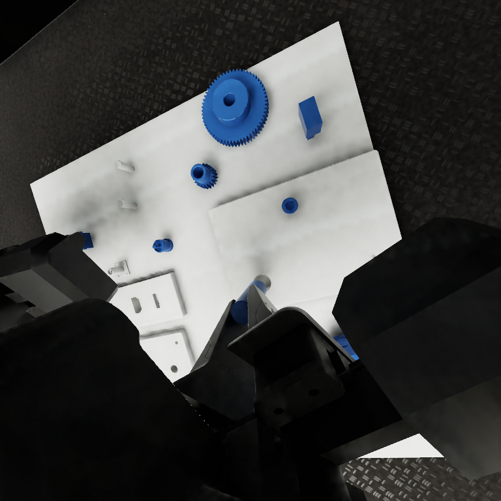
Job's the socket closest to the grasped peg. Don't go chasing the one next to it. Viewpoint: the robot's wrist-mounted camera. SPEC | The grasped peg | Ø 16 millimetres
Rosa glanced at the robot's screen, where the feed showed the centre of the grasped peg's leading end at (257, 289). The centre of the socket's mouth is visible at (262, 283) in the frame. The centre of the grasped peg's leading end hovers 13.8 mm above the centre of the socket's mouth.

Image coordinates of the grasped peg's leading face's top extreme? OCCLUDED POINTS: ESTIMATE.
(257, 280)

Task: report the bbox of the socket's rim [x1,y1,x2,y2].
[253, 274, 271, 292]

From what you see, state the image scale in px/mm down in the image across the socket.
1.1

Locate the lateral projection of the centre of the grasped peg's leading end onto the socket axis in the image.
(259, 287)

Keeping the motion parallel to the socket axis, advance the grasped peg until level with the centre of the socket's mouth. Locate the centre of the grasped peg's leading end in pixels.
(260, 285)

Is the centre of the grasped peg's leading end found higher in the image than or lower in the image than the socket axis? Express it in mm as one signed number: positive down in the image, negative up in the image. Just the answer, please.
+1.9

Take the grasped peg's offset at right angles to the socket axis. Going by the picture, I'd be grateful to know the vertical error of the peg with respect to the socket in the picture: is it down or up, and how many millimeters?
Down, 1.9 mm
